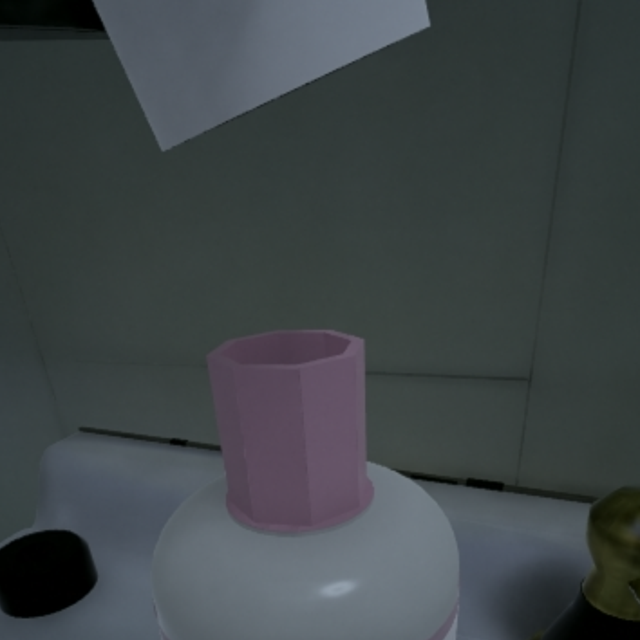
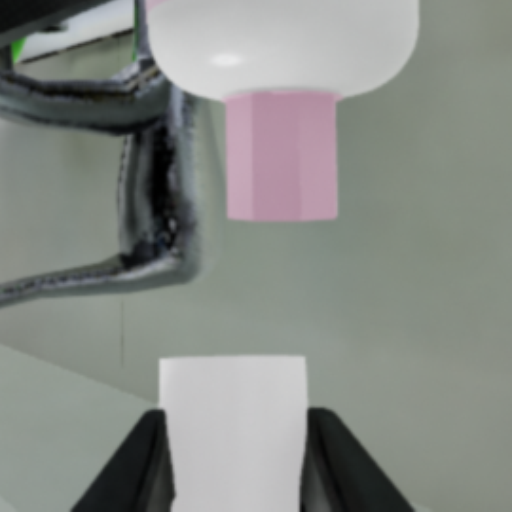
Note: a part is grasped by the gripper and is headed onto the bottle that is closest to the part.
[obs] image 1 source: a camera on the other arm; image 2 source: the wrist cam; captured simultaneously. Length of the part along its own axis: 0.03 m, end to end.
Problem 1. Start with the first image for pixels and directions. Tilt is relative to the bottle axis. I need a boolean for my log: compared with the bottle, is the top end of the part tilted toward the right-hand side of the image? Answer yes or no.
no

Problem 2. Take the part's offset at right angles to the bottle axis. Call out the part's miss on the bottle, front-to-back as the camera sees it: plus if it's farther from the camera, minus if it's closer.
-8.4 mm

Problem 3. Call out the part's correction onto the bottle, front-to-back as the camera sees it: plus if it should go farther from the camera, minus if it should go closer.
+8.4 mm

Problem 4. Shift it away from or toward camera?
Away

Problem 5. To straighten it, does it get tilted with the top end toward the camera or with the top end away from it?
Top away

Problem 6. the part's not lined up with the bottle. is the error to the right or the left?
to the right

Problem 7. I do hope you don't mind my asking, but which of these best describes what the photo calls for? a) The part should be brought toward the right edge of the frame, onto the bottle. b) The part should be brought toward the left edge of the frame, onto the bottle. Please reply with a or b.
b
